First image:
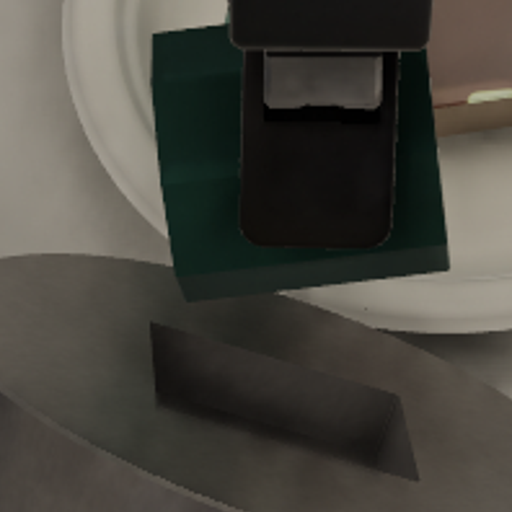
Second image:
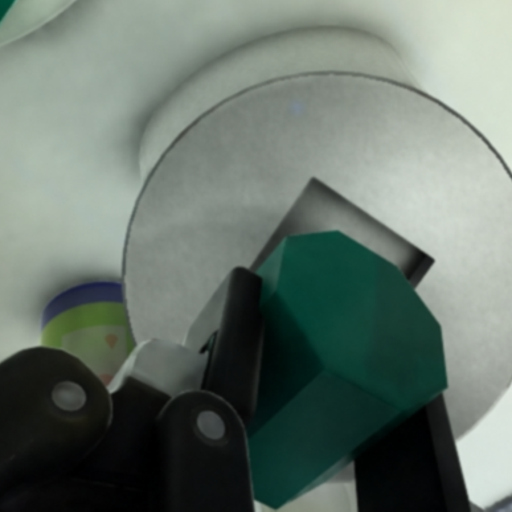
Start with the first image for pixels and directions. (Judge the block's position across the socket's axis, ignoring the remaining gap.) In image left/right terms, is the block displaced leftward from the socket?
Yes
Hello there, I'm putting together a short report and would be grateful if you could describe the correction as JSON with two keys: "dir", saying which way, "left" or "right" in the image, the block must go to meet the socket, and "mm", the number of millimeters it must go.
{"dir": "right", "mm": 2}
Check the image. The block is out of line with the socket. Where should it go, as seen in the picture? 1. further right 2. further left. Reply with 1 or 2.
1
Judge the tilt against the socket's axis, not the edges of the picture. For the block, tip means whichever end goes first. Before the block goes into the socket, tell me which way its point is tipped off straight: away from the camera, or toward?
Away
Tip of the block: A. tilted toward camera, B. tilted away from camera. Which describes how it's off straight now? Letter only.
B
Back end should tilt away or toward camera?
away
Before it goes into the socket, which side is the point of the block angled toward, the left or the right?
It's angled toward the right.
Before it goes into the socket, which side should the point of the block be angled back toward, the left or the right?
It should be angled back toward the left.
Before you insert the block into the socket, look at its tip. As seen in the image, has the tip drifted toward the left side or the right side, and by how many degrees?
The right side, 23 degrees
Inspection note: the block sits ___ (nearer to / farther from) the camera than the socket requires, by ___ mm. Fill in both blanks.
Farther from, 3 mm
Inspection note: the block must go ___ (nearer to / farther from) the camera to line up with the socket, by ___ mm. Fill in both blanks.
Nearer to, 3 mm
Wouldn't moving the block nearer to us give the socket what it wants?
Yes
